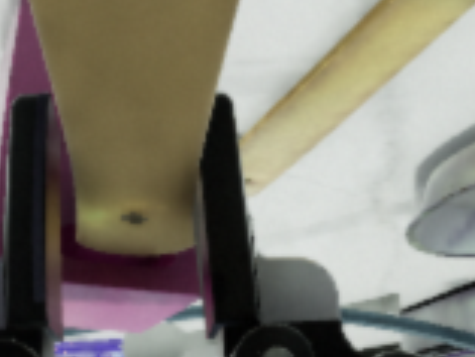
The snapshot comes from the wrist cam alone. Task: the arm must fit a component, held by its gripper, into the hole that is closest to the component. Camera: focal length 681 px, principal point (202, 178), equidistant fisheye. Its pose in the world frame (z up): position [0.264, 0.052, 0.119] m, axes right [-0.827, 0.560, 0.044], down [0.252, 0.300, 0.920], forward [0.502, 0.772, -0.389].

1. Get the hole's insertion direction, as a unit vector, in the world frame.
[0.83, 0.55, 0.00]

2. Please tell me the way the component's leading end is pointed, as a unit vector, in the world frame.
[0.63, 0.78, -0.02]

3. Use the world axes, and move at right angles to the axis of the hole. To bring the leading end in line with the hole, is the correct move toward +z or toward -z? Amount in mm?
+z, 0.1 mm

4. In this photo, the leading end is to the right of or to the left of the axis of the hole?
Right

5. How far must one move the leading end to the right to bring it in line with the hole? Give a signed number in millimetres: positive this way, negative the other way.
-3.9

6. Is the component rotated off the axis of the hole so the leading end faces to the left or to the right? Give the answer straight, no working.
Right

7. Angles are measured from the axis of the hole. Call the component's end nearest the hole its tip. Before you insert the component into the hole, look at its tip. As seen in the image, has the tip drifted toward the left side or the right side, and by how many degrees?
The right side, 18 degrees
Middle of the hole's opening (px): (115, 245)
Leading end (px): (136, 242)
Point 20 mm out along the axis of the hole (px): (143, 215)
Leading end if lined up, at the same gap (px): (119, 241)
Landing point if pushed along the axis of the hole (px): (132, 246)
